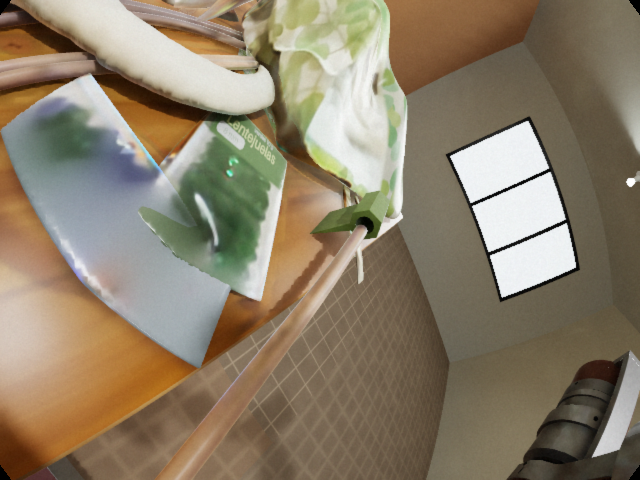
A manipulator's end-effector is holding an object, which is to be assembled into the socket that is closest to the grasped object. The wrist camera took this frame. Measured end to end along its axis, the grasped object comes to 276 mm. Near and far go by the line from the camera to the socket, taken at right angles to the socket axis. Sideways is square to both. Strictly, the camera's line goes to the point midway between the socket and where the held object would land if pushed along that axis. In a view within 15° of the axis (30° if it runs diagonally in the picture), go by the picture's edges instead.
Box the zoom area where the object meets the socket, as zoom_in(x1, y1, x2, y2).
zoom_in(320, 170, 420, 270)
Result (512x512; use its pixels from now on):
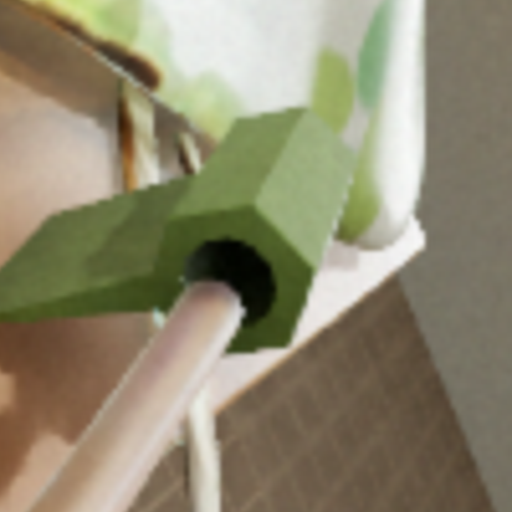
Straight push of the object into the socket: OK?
Not yet. Swing the object's rear end 3 degrees right and 4 degrees toward the camera, pivoting on its leading end. Shift the object 0.2 cm toward the camera. Then guide it straight in.
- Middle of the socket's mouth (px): [228, 284]
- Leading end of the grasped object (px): [212, 307]
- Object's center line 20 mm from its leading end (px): [168, 373]
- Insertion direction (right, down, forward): [0.35, -0.43, 0.83]
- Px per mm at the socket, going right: 7.0
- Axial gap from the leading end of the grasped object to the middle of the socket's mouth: 0.4 cm
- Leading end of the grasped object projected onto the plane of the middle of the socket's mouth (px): [219, 295]
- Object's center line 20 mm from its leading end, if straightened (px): [179, 369]
